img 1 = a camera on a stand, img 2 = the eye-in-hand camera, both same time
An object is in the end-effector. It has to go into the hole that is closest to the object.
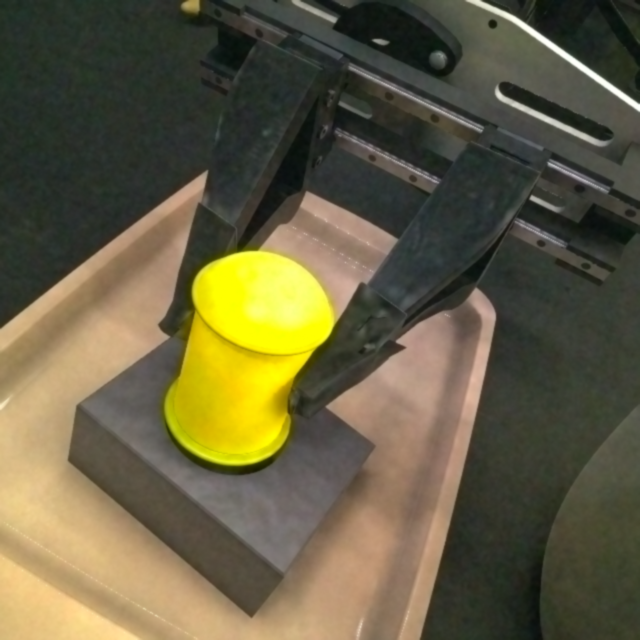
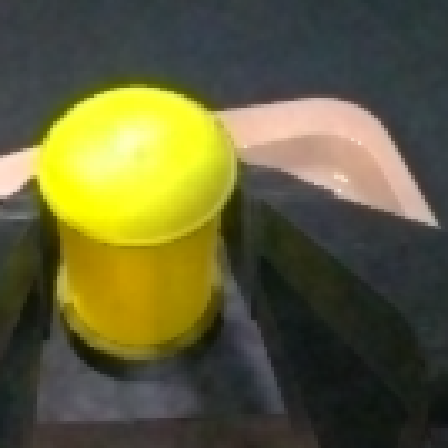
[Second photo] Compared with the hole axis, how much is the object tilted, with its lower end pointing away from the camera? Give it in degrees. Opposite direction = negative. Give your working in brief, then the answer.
If it were straight, the object would be seen about 31° from end-on
It's seen about 30° from end-on
Its top leans 31 - 30 = 1° closer to the camera, so its lower end points farther from the camera
=> 1
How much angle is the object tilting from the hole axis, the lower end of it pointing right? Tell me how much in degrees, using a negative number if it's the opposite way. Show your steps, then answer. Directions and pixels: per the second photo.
Lower end at (140, 285)
30 mm back along its center line: (137, 200)
If it were straight, that would be at (124, 198)
The difference has a component of 12.7 px right
At about 5.62 px/mm, that's 12.7 / 5.62 = 2.3 mm
Its top leans asin(2.3 / 30) = 4° that way, so its lower end points left
=> -4
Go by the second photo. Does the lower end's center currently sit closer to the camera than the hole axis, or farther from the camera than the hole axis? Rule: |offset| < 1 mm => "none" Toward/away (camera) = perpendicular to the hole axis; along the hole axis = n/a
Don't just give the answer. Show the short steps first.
The second photo: lower end at (140, 285), hole at (142, 304)
The first photo: lower end at (228, 413), hole at (228, 418)
Let g be the gap along the axis, d the offset away from the second photo's camera, and s the offset to the right in the second photo
s ≈ 0.3 mm
In the second photo it looks 4.0 mm out along the axis: 0.5 g + 0.87 d = 4.0
In the first photo it looks 1.2 mm out along the axis: 0.6 g - 0.79 d + 0.14 s = 1.2
Solving: g = 4.5 mm, d = 2.0 mm
=> farther
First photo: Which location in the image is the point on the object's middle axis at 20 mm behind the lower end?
(244, 363)
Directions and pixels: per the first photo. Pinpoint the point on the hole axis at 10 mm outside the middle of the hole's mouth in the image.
(238, 397)
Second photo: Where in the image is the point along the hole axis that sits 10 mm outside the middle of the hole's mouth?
(137, 279)
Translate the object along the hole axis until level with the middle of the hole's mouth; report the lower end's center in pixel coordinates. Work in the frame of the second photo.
(142, 296)
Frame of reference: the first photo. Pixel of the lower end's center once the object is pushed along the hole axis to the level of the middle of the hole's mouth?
(224, 422)
